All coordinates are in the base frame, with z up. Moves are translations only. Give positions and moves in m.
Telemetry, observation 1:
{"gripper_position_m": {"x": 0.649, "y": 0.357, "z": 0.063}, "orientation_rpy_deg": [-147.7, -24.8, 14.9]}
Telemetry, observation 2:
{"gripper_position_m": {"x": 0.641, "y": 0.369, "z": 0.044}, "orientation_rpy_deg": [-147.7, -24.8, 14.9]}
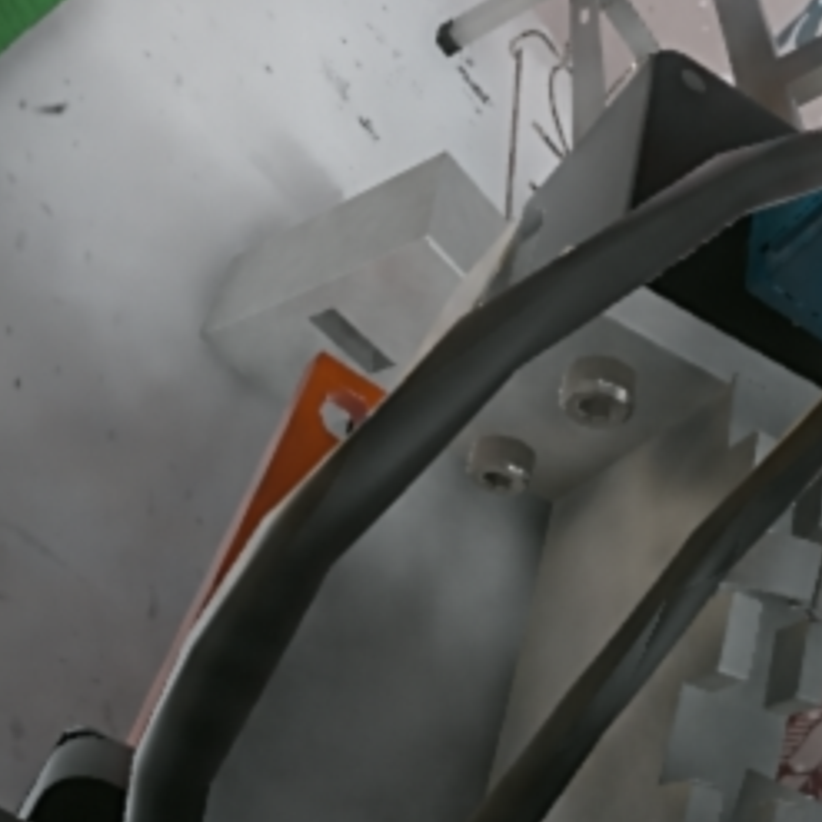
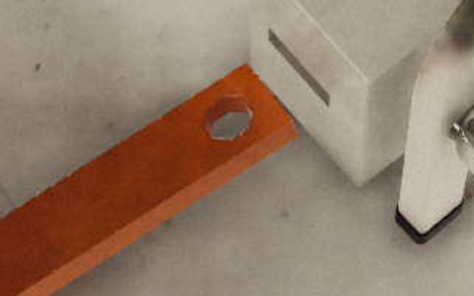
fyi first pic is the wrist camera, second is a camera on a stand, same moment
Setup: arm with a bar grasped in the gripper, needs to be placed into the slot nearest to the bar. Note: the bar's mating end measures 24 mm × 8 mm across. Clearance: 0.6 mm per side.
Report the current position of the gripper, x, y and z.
{"x": 0.641, "y": 0.369, "z": 0.044}

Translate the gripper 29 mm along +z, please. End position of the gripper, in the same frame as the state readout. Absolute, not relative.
{"x": 0.641, "y": 0.369, "z": 0.073}

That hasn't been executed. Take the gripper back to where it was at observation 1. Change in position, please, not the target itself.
{"x": 0.008, "y": -0.012, "z": 0.019}
